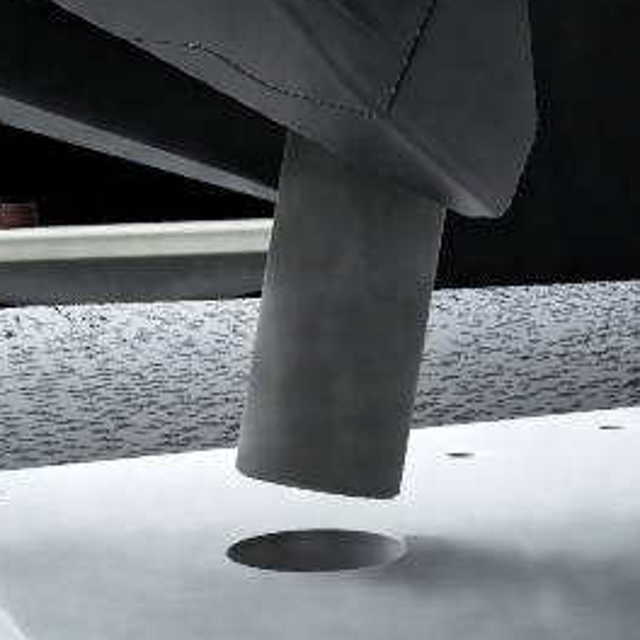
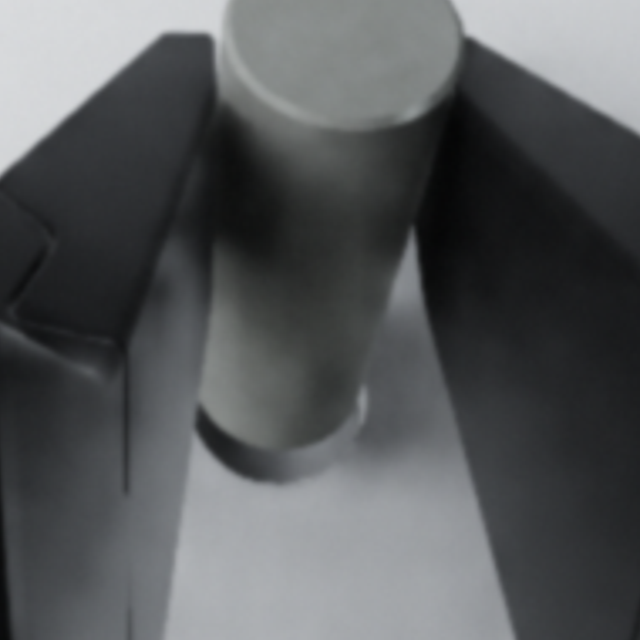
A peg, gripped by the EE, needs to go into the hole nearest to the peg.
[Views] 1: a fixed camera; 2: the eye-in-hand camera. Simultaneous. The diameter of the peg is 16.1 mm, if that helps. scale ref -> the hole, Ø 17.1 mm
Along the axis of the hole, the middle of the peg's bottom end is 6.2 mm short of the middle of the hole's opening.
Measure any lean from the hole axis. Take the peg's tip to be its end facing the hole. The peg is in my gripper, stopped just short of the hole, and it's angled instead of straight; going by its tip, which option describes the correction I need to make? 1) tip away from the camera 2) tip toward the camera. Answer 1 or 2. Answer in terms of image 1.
1
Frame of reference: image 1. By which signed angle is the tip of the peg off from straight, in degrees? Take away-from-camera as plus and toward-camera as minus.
-6.1°
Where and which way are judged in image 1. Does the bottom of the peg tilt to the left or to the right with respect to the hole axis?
Left
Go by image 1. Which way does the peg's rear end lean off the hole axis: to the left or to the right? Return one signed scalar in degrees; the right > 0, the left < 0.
10.8
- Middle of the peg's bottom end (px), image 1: (316, 484)
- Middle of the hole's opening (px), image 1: (316, 548)
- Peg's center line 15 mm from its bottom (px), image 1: (340, 331)
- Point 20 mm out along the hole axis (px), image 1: (309, 342)
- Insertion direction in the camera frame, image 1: [0.04, 0.99, 0.14]
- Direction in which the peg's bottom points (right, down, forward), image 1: [-0.15, 0.99, 0.04]
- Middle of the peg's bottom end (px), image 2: (276, 372)
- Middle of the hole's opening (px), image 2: (277, 394)
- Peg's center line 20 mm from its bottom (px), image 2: (298, 261)
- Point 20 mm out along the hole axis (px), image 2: (280, 334)
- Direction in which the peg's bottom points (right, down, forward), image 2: [-0.05, 0.60, 0.80]
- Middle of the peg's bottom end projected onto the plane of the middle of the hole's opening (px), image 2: (275, 389)
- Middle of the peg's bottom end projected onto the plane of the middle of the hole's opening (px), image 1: (318, 547)
